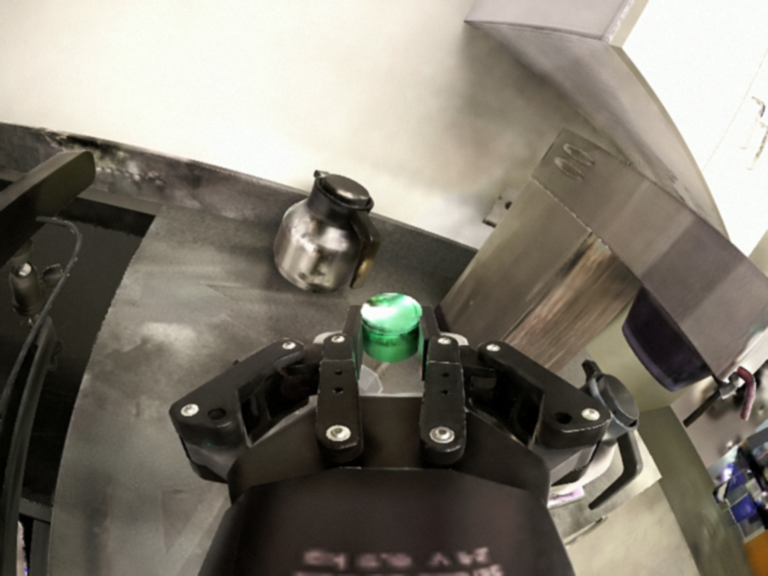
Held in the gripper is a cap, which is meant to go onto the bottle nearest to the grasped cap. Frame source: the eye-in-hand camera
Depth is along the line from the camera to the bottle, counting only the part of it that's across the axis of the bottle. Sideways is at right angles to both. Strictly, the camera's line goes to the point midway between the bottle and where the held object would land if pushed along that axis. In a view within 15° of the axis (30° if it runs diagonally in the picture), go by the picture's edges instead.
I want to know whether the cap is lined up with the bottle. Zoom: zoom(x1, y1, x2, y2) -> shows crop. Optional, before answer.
zoom(300, 270, 460, 430)
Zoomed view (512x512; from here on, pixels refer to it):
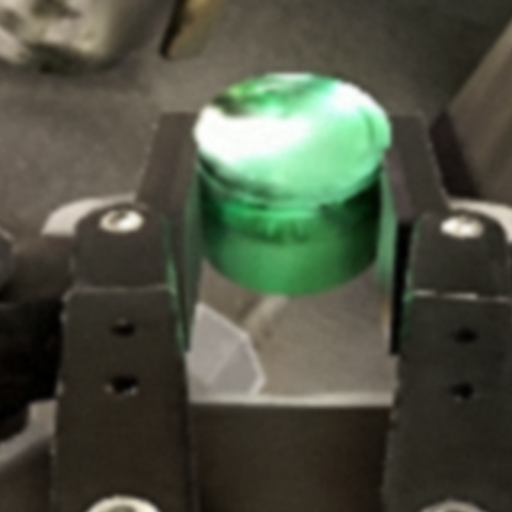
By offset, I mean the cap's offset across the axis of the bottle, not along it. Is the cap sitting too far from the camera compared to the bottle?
Yes
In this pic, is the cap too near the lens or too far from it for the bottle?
Too far
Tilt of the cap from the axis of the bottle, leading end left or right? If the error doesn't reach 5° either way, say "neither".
Right
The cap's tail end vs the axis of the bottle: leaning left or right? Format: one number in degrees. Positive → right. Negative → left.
-25
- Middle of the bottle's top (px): (199, 358)
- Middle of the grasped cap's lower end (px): (290, 227)
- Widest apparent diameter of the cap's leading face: 190 px
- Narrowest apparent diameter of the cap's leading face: 131 px
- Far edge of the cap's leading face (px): (324, 169)
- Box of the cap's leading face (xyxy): [195, 165, 385, 297]
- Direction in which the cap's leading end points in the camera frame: [0.01, 0.82, 0.57]
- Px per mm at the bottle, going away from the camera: 4.2
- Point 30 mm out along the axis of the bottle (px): (279, 249)
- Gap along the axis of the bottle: 28 mm
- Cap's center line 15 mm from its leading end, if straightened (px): (335, 164)
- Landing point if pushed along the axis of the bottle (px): (217, 327)
